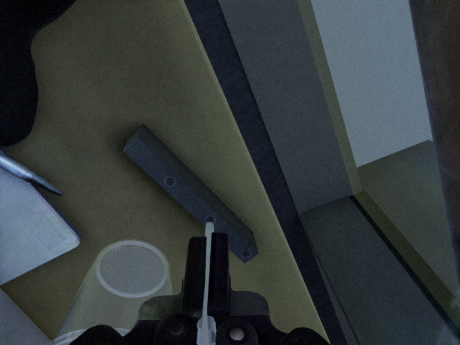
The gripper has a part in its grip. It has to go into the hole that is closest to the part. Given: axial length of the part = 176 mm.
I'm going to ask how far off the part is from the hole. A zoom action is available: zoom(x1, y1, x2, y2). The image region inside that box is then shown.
zoom(170, 190, 270, 290)
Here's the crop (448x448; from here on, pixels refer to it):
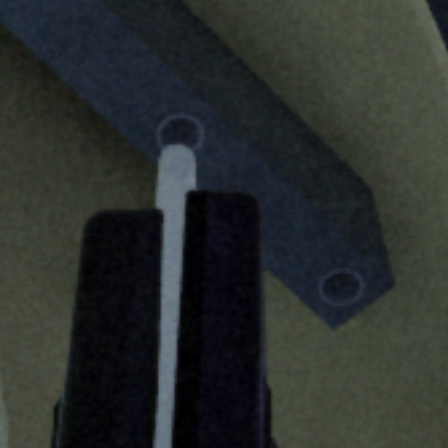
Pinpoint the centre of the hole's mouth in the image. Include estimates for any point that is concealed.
[180, 134]
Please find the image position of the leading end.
[177, 161]
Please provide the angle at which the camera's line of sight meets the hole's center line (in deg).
33°
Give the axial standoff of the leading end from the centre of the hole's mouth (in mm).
2.3 mm
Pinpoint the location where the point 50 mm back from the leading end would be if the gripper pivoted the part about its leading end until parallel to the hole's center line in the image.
[193, 360]
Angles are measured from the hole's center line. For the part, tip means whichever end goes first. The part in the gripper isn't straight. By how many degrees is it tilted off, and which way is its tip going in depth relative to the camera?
23°, tip away from the camera
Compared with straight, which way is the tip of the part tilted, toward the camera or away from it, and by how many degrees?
Away from the camera, 23°
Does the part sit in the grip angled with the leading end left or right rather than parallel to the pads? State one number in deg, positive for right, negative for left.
-1
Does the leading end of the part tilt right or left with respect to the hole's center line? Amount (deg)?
right, 1°
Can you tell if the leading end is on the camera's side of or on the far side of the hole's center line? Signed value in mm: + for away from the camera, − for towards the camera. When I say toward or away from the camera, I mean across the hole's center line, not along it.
3.7
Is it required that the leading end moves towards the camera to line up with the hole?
yes
